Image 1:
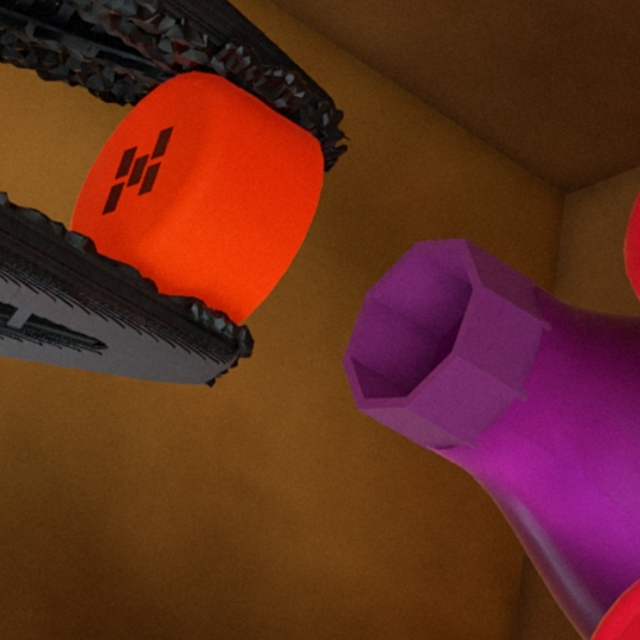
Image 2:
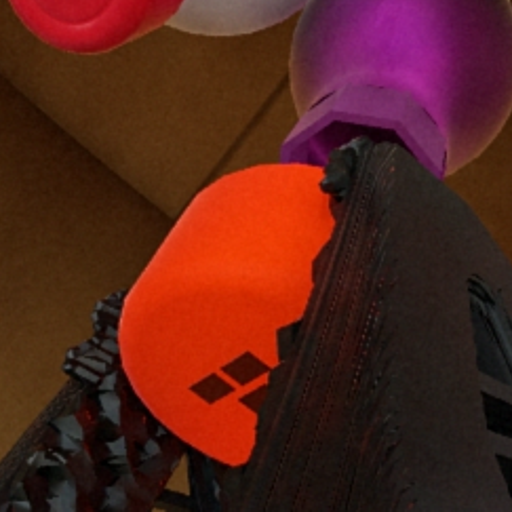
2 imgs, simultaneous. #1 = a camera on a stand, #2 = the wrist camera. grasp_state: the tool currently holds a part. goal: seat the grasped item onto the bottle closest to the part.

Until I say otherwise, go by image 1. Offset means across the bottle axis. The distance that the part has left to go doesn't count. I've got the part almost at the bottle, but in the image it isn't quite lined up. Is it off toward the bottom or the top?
bottom

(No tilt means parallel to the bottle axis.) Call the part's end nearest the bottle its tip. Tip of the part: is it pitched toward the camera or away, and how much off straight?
Toward, 5°

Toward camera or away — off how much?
2.9 mm toward the camera.

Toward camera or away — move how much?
2.9 mm away from the camera.
